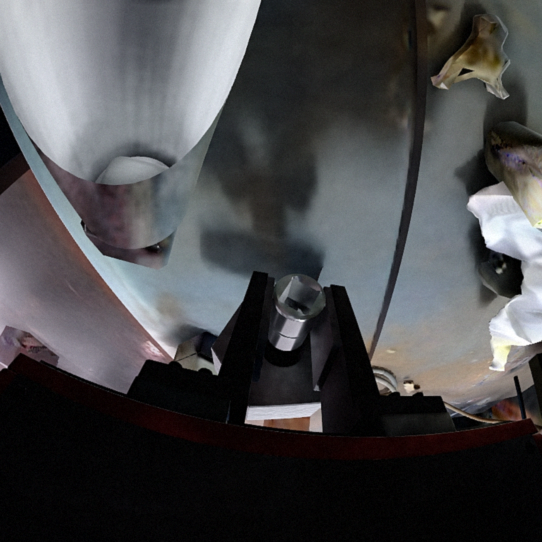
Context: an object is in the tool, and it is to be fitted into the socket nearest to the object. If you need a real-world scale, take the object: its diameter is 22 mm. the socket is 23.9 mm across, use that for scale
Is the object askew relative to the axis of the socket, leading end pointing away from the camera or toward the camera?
Away

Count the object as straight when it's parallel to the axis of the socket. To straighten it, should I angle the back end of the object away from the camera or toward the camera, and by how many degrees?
Away from the camera, 5 degrees

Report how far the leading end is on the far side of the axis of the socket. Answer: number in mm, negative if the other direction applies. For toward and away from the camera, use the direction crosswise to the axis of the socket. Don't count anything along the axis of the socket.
3.5

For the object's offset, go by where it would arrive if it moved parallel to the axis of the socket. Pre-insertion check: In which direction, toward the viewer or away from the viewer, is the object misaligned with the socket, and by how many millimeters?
Away from the viewer, 3.5 mm
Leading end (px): (286, 333)
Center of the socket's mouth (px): (282, 346)
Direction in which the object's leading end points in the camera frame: [-0.10, 0.59, 0.80]
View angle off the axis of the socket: 27 deg
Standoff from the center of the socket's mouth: 8.4 mm
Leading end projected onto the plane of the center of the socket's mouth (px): (283, 340)
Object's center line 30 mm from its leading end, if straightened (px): (297, 299)
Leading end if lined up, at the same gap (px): (284, 339)
